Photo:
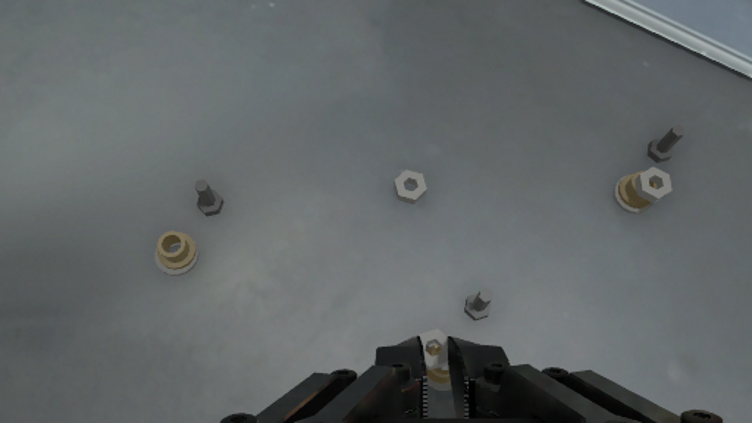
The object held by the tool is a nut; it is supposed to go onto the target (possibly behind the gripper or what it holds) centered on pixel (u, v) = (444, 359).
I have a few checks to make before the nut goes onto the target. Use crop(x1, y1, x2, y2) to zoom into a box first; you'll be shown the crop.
crop(360, 273, 510, 423)
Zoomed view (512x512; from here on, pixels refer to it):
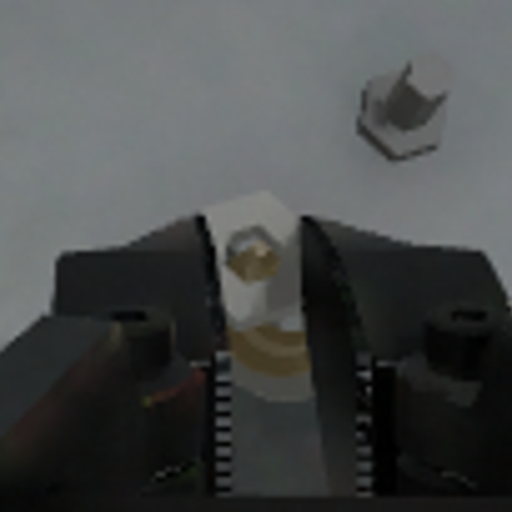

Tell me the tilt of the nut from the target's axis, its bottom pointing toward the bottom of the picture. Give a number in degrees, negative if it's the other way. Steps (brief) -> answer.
Bottom at (250, 266)
10 mm back along its center line: (255, 242)
If it were straight, that would be at (262, 248)
The difference has a component of 6.4 px toward the top of the picture
At about 10.73 px/mm, that's 6.4 / 10.73 = 0.6 mm
Its upper end leans asin(0.6 / 10) = 3° that way, so its bottom points toward the bottom of the picture
Answer: 3

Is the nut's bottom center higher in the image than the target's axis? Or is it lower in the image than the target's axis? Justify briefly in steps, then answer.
Bottom at (250, 266), target at (290, 295)
Gap along the axis ≈ 7.7 mm
Pushed straight on, it lands at (242, 280)
Its miss has a component of 15.2 px toward the top of the picture
Scale that way ≈ 10.06 px/mm
Offset = 15.2 / 10.06 = 1.5 mm
Answer: higher

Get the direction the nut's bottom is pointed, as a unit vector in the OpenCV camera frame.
[0.03, 0.42, 0.91]

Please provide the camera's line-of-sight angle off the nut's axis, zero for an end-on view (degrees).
13°

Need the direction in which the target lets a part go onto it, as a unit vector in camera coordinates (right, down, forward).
[-0.03, 0.36, 0.93]
